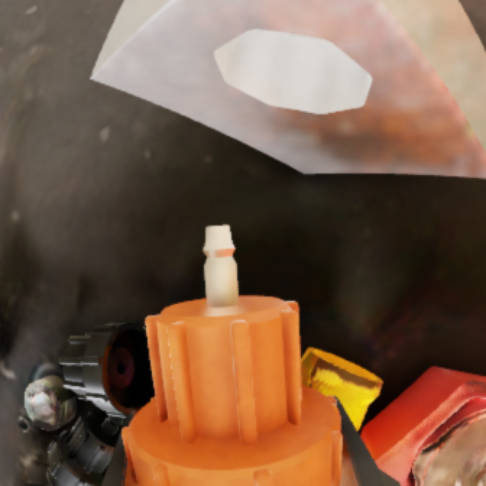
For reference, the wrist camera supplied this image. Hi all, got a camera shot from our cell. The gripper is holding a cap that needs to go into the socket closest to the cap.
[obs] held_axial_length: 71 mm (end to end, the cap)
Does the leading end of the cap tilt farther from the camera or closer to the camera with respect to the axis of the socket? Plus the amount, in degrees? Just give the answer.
3° closer
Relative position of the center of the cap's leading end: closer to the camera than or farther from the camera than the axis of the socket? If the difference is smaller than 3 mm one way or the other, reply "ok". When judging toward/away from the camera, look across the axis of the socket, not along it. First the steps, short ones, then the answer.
Leading end at (217,226), socket at (292,77)
Gap along the axis ≈ 43.5 mm
Pushed straight in, it lands at (255,79)
Its miss has a component of 10.6 px farther from the camera
Scale that way ≈ 1.7 px/mm
Offset = 10.6 / 1.7 = 6.2 mm
=> Farther
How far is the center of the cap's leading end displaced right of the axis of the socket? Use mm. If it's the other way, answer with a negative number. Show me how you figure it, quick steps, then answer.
Leading end at (217,226), socket at (292,77)
Gap along the axis ≈ 43.5 mm
Pushed straight in, it lands at (255,79)
Its miss has a component of 34.7 px left
Scale that way ≈ 3.7 px/mm
Offset = 34.7 / 3.7 = 9.4 mm
=> -9.4
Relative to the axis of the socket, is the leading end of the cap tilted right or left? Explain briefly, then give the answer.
Leading end at (217,226)
50 mm back along its center line: (232,407)
If it were straight, that would be at (179,406)
The difference has a component of 51.8 px right
At about 3.58 px/mm, that's 51.8 / 3.58 = 14.5 mm
Its tail end leans asin(14.5 / 50) = 17° that way, so its leading end points left
=> Left
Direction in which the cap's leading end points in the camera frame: [-0.06, -0.99, -0.16]
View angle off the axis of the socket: 60°
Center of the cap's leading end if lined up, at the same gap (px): (254,232)
